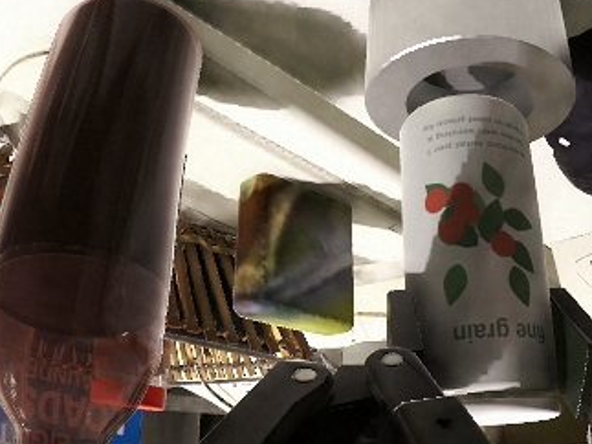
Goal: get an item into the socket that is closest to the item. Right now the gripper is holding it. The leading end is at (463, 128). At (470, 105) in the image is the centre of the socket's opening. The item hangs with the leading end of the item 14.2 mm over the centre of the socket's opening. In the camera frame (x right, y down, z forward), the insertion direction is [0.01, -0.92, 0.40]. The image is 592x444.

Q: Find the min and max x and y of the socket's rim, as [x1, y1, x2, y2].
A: [405, 65, 535, 138]
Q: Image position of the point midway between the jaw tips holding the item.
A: (475, 315)
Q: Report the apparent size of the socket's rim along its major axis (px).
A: 130 px
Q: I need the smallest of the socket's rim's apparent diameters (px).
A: 72 px
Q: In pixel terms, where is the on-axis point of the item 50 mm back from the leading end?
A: (473, 275)
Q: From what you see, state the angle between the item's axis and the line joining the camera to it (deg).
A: 58 deg
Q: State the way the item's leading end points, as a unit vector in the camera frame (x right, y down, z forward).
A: [-0.01, -0.91, 0.41]
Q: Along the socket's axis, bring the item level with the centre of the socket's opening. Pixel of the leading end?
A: (461, 92)
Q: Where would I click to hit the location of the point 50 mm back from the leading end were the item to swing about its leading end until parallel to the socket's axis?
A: (469, 276)
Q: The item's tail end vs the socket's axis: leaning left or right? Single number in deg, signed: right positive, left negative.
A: +1
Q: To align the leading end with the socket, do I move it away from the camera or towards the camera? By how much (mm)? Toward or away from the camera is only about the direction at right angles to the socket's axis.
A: away, 8.1 mm
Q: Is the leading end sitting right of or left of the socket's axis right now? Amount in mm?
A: left, 3.0 mm
